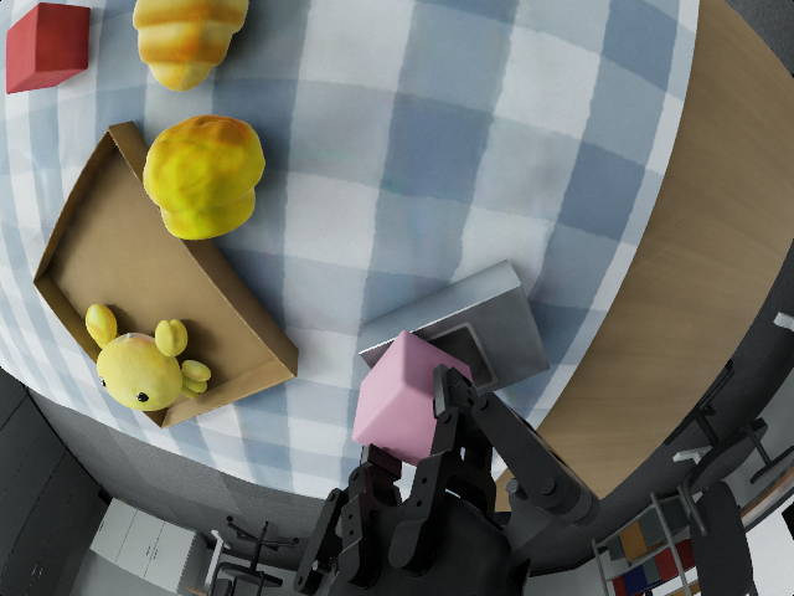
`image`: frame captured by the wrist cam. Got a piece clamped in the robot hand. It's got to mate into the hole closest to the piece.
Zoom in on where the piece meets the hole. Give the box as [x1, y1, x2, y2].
[290, 230, 600, 540]
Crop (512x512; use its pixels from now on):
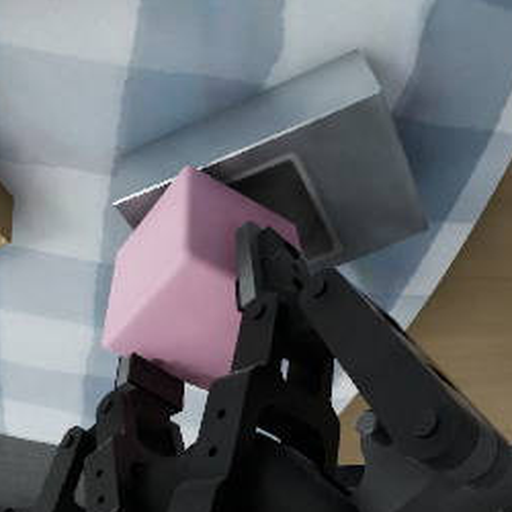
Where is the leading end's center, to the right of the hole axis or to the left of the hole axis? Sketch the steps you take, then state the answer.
Leading end at (205,239), hole at (253,231)
Gap along the axis ≈ 3.7 mm
Pushed straight in, it lands at (205,232)
Its miss has a component of 48.2 px to the left
Scale that way ≈ 2.66 px/mm
Offset = 48.2 / 2.66 = 18.1 mm
Answer: left
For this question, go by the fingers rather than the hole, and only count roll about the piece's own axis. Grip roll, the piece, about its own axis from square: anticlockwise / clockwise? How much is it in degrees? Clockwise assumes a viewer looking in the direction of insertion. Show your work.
Across its leading end, its midline runs from (149,209) to (257,266)
Square in the fingers, that would run from (157,201) to (249,272)
So it's rolled about 10° anticlockwise
Answer: 10 degrees anticlockwise
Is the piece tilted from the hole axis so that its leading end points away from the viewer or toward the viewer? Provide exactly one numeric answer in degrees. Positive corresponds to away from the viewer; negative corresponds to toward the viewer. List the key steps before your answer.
Leading end at (205,239)
30 mm back along its center line: (206,294)
If it were straight, that would be at (206,300)
The difference has a component of 5.9 px toward the viewer
At about 1.93 px/mm, that's 5.9 / 1.93 = 3.1 mm
Its rear end leans asin(3.1 / 30) = 6° that way, so its leading end points away from the viewer
Answer: 6
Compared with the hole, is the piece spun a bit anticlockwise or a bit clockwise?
anticlockwise
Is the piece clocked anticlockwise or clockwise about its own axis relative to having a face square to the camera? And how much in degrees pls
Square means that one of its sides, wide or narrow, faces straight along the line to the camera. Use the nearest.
36 degrees clockwise
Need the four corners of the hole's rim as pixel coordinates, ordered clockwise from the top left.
(161,210), (291,158), (337,249), (222,291)
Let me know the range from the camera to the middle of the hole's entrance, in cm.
21.4 cm
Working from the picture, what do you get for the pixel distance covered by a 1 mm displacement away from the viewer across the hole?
1.9
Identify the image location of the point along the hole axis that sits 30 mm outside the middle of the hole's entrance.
(260,291)
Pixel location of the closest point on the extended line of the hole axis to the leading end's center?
(254,238)
